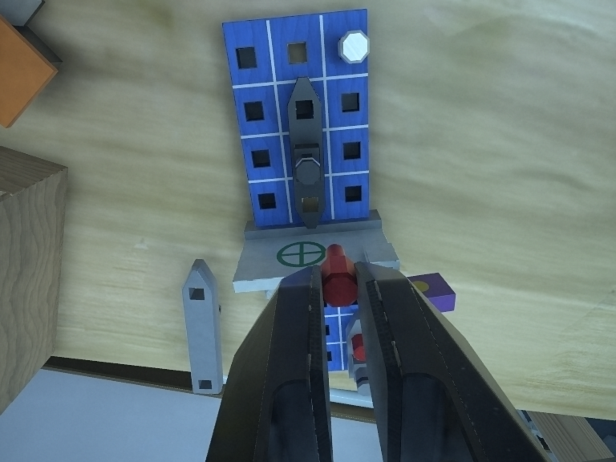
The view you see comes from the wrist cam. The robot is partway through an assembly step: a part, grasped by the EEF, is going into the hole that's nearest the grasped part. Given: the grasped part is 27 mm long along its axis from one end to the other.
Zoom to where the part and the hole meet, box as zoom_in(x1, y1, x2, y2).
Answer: zoom_in(230, 130, 420, 320)
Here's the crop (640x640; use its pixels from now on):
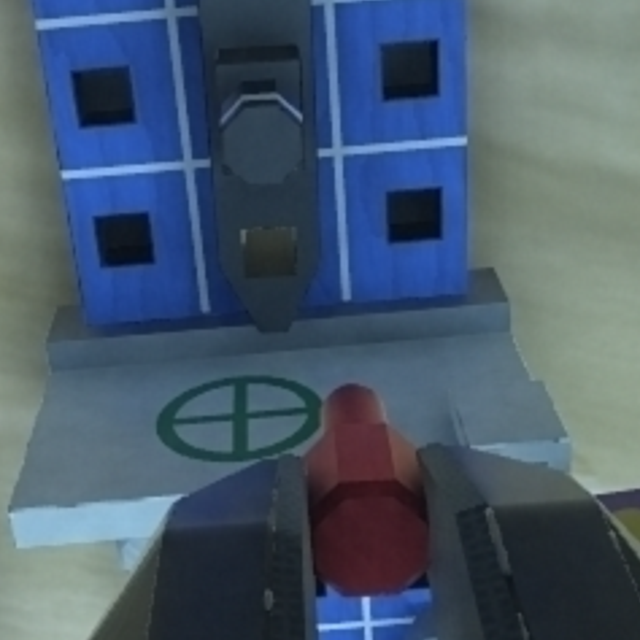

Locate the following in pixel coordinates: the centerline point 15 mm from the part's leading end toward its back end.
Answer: [360, 473]

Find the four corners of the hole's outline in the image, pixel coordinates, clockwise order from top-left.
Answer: [240, 229], [294, 226], [297, 275], [244, 278]

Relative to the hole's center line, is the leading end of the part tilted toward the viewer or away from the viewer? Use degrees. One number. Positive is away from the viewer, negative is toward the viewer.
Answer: 4

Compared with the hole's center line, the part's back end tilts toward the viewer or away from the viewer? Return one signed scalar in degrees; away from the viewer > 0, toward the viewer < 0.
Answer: -4

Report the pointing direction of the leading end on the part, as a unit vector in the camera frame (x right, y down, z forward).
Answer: [0.01, -0.39, 0.92]

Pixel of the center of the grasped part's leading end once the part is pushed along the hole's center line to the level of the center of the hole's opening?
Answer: [320, 214]

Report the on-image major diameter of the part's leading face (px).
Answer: 51

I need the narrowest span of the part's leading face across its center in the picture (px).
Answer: 46

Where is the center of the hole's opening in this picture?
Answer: [269, 252]

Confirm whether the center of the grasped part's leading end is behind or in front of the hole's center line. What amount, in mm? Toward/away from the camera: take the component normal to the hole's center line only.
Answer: 5.0 mm in front

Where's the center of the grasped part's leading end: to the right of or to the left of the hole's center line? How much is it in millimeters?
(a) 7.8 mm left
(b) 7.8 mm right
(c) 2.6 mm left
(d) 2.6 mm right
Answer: b

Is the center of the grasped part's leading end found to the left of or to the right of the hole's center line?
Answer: right

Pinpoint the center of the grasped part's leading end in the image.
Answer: [350, 401]

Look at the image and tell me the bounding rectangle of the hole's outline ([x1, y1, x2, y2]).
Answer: [240, 226, 297, 278]

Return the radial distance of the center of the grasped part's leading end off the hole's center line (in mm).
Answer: 9.2
